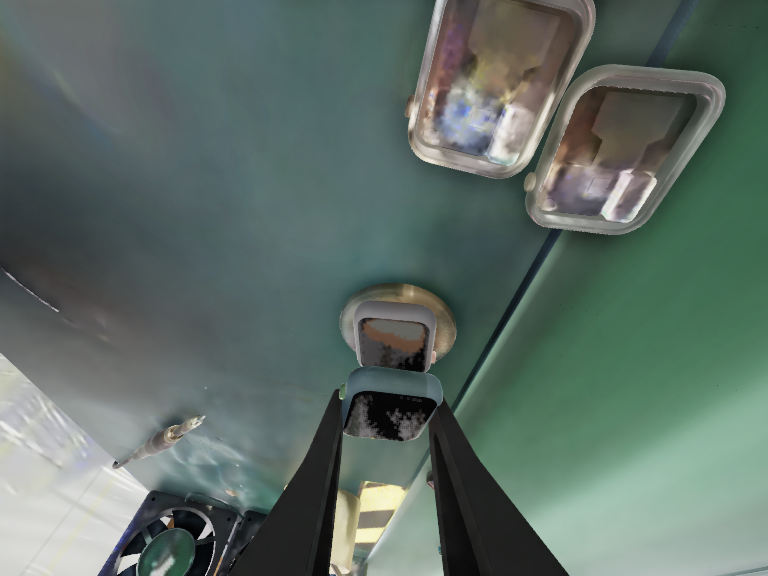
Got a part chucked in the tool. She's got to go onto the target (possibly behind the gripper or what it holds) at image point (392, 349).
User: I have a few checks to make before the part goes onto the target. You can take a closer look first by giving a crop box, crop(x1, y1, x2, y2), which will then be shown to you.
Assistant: crop(310, 280, 490, 460)
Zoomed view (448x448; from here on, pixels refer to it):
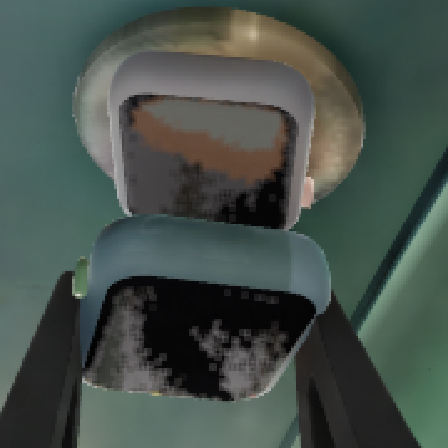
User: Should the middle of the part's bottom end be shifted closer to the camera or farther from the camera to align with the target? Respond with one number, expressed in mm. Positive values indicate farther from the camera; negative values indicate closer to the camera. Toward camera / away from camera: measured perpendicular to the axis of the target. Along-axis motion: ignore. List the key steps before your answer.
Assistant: Leading end at (192, 293), target at (206, 173)
Gap along the axis ≈ 22.2 mm
Pushed straight on, it lands at (207, 186)
Its miss has a component of 12.9 px farther from the camera
Scale that way ≈ 3.35 px/mm
Offset = 12.9 / 3.35 = 3.9 mm
Final answer: -3.9
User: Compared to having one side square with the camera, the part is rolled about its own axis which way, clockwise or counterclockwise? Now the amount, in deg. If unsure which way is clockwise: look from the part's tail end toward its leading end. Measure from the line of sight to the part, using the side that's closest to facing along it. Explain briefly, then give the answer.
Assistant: Across its leading end, its midline runs from (83, 280) to (296, 305)
Square to the camera, that would run from (82, 293) to (301, 293)
So it's rolled about 13° clockwise
Final answer: Clockwise, 13°
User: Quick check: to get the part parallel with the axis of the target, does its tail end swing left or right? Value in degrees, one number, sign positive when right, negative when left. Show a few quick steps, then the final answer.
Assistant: Leading end at (192, 293)
10 mm back along its center line: (192, 352)
If it were straight, that would be at (183, 350)
The difference has a component of 8.4 px right
At about 6.37 px/mm, that's 8.4 / 6.37 = 1.3 mm
Its tail end leans asin(1.3 / 10) = 7° that way, so its leading end points left
Final answer: -7
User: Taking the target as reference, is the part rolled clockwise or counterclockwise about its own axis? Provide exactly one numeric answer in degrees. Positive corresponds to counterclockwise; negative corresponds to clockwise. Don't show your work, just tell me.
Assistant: -13
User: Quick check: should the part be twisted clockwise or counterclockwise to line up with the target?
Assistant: counterclockwise
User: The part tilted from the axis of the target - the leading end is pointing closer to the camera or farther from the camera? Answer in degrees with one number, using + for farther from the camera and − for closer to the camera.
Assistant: -1
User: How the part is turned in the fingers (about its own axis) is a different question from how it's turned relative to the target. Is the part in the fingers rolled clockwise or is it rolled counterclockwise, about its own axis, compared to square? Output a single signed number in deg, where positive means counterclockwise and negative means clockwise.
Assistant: -10
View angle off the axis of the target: 52°
